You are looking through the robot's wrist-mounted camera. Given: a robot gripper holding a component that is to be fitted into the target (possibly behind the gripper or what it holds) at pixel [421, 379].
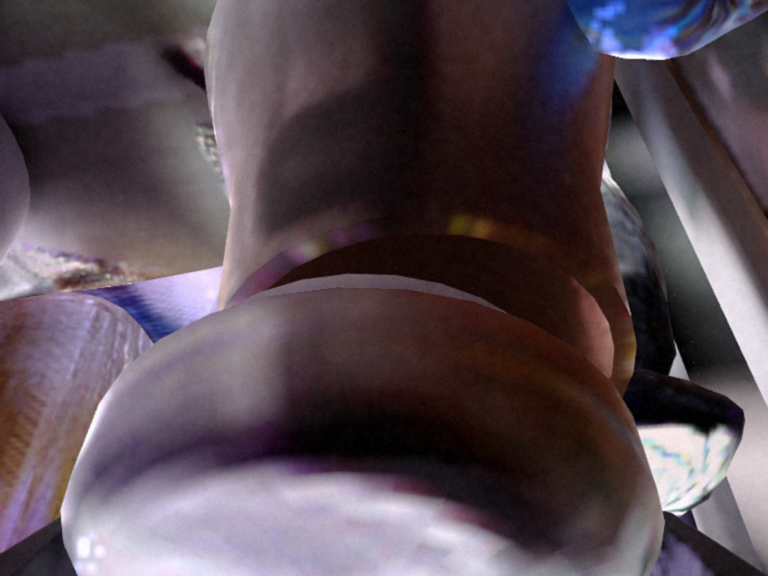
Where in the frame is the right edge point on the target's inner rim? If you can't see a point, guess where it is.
(611, 377)

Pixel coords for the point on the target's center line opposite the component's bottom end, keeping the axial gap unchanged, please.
(425, 460)

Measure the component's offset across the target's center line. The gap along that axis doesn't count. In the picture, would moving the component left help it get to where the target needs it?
No

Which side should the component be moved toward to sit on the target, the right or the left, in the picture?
right

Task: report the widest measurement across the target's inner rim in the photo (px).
380

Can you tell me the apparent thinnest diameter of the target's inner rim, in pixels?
247

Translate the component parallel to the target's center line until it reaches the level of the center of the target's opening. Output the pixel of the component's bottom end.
(368, 347)

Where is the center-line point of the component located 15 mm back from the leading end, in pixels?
(365, 508)

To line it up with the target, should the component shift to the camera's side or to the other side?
the other side

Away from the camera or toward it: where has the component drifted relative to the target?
Toward it

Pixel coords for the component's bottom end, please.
(366, 429)

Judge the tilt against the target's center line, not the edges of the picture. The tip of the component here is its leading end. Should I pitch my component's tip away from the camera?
No.

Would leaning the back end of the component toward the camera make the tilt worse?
Yes

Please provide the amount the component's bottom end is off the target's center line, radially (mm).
13.4
